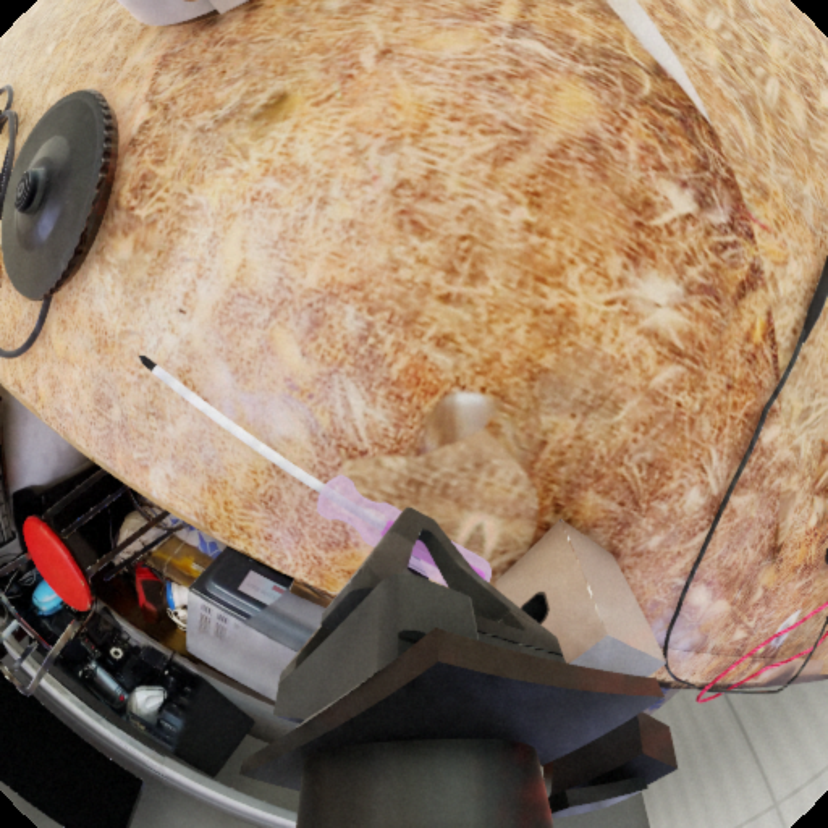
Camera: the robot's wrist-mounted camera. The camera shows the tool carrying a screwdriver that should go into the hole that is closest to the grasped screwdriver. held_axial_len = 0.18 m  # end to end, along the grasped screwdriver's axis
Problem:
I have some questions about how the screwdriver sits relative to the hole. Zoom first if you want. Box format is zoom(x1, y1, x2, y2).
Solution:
zoom(420, 540, 590, 710)
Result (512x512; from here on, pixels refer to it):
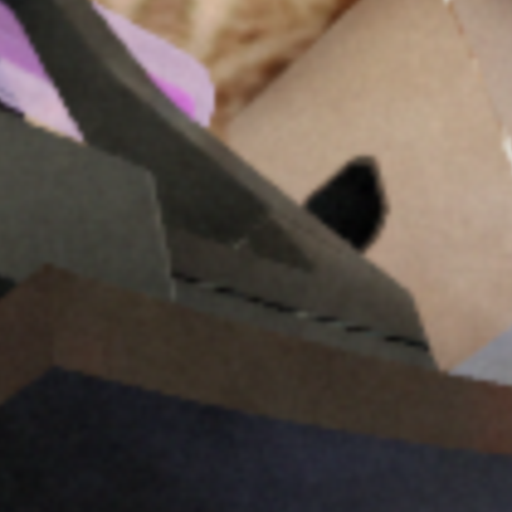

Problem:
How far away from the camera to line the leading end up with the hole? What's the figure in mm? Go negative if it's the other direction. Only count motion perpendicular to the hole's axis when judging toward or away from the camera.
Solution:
-5.9

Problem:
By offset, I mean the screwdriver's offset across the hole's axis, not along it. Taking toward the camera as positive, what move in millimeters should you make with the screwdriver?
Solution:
5.9 mm

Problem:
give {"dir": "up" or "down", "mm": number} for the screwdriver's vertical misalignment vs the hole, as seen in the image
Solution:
{"dir": "up", "mm": 1.9}

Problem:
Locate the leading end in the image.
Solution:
(188, 125)

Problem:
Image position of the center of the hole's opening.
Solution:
(337, 220)

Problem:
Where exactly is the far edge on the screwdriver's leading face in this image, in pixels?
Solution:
(168, 114)

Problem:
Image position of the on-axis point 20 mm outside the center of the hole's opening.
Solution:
(240, 168)

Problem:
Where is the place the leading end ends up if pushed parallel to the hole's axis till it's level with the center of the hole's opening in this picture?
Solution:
(325, 200)
